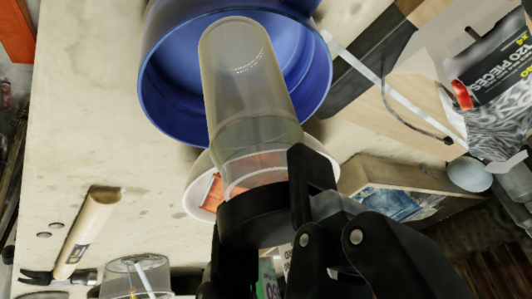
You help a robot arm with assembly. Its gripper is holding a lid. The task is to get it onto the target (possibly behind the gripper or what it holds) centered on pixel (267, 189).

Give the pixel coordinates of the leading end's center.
(271, 207)

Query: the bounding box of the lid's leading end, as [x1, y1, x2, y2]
[216, 179, 325, 228]

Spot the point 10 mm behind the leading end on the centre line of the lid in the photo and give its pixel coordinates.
(277, 228)

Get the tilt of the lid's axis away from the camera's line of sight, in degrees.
68.9

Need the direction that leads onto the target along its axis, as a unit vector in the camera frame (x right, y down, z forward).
[-0.21, -0.82, 0.54]

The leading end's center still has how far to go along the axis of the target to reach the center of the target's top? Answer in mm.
7.9 mm

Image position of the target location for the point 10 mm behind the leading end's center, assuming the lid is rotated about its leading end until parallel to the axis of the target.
(276, 228)

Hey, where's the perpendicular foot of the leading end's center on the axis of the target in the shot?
(271, 205)

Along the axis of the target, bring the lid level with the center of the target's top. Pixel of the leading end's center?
(268, 191)

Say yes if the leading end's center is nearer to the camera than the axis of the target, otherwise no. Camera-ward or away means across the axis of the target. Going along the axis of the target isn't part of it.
no
